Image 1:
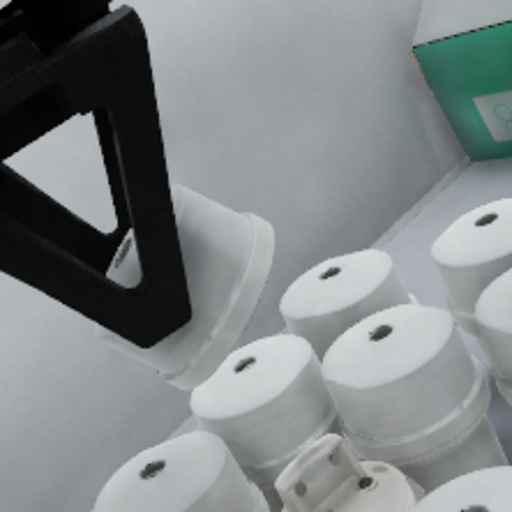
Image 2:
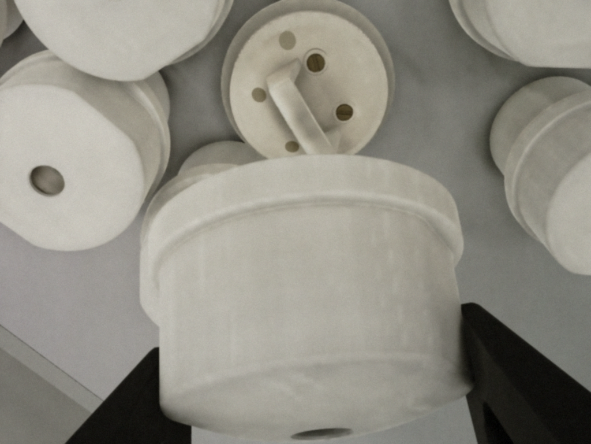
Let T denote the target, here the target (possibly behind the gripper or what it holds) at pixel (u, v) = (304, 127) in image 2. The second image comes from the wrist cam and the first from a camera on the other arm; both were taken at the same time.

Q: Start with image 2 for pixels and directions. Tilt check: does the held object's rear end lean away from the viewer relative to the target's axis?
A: Yes
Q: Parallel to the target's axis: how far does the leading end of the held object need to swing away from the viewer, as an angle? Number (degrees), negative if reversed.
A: 33
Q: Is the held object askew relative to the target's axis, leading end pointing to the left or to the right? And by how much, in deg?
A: 1° left
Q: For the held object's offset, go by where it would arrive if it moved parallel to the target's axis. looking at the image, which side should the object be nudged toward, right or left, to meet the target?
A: right
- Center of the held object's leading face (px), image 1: (224, 304)
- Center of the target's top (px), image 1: (305, 455)
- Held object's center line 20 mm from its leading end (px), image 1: (160, 271)
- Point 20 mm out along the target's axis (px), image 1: (276, 400)
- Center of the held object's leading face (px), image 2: (303, 239)
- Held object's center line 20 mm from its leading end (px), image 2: (315, 357)
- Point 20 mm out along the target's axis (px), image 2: (307, 160)
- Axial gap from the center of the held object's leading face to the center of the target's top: 52 mm
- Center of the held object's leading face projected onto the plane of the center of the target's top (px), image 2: (296, 129)
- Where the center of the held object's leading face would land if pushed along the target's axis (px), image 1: (303, 452)
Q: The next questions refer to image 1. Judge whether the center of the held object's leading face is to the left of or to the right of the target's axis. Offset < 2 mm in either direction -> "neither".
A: neither
